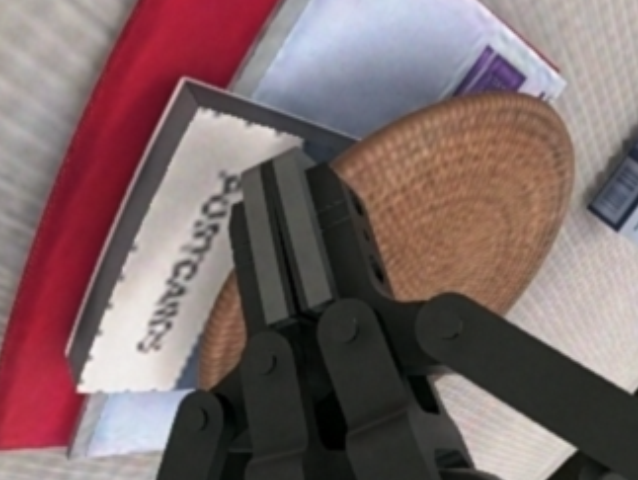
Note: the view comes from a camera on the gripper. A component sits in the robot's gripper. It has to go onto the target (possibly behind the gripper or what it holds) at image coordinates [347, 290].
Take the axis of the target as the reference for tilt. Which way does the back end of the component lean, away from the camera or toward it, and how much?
Away from the camera, 3 degrees.
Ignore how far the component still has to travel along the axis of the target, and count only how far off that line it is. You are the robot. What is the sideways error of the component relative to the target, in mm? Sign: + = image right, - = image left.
+16.0 mm
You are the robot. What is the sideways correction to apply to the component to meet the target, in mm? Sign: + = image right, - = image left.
-16.0 mm
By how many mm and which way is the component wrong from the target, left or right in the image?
16.0 mm right
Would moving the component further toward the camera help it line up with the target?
Yes
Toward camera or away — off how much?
8.8 mm away from the camera.
